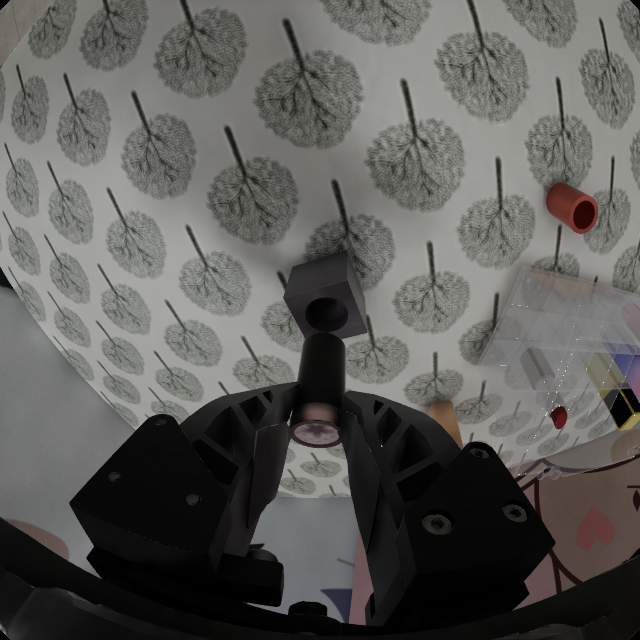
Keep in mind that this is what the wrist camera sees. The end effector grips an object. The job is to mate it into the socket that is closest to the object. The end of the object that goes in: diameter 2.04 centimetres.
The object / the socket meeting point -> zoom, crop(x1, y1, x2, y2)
crop(200, 250, 440, 490)
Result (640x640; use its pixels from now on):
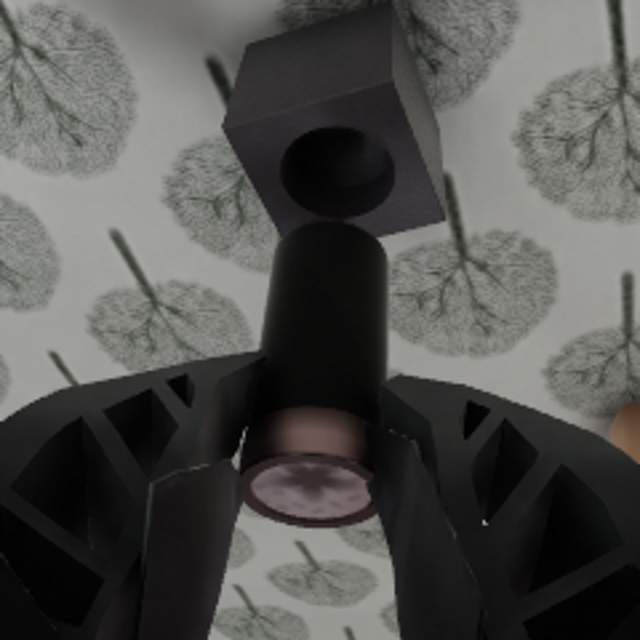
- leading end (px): (330, 264)
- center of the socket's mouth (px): (337, 174)
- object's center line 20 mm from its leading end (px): (323, 352)
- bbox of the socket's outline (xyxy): [280, 126, 395, 218]
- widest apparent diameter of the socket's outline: 116 px
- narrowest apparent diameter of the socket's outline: 91 px
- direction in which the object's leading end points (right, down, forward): [0.06, -0.63, 0.78]
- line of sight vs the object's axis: 44 degrees
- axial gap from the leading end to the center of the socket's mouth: 20 mm
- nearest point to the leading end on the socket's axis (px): (331, 245)
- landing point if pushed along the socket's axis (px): (336, 193)
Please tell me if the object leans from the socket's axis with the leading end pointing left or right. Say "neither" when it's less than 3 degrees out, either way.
neither
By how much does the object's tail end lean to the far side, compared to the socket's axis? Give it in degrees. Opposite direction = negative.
0
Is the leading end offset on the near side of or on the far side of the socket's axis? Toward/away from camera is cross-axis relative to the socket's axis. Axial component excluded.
far side
